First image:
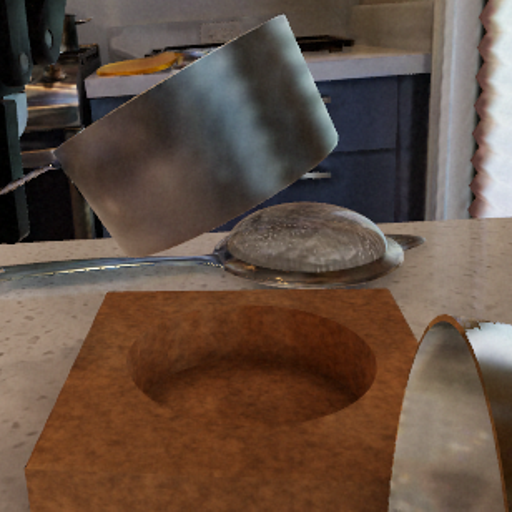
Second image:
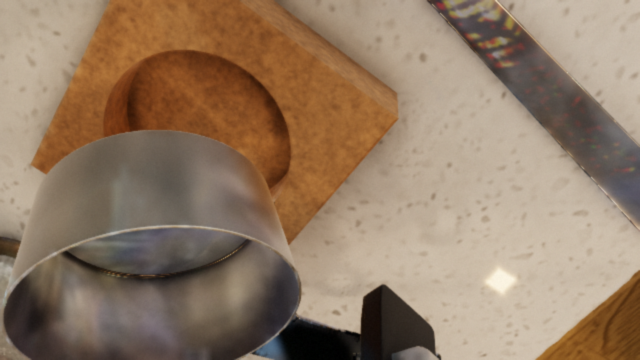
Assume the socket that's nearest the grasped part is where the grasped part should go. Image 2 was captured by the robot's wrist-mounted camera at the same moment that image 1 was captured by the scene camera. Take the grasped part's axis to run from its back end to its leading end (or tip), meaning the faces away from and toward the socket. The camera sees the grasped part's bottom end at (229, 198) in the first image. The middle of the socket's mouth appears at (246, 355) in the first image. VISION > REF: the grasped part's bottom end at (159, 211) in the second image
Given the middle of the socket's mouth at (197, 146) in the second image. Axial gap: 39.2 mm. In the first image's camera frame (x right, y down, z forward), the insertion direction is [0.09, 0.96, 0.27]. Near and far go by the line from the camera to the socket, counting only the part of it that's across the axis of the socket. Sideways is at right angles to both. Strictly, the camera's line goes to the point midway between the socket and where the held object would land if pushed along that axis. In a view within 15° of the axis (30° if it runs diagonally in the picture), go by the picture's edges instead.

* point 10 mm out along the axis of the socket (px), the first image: (245, 316)
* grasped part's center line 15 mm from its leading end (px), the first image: (194, 137)
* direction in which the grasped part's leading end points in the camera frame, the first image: [0.50, 0.86, 0.08]
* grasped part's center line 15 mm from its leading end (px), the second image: (161, 265)
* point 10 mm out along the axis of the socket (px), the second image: (186, 160)
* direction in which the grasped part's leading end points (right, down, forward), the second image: [-0.22, -0.71, 0.66]
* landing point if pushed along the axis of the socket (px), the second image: (209, 143)
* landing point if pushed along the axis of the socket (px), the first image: (235, 361)
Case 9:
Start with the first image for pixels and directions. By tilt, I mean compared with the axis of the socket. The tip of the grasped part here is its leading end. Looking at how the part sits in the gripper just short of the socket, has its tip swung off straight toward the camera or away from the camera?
Its tip has swung 5° toward the camera.
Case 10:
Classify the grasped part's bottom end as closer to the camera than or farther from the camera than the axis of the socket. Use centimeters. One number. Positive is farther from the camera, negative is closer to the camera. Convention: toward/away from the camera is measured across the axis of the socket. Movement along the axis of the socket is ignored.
-0.3
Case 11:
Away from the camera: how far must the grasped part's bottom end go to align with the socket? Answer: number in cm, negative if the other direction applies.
0.3
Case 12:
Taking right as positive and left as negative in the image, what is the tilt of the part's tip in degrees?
27°
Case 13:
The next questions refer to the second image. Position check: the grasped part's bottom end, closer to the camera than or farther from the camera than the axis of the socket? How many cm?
0.3 cm closer
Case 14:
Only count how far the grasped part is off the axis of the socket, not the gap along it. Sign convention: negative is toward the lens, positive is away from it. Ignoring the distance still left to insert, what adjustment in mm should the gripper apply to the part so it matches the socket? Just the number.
3
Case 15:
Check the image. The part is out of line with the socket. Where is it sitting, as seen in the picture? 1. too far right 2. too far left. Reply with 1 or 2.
1
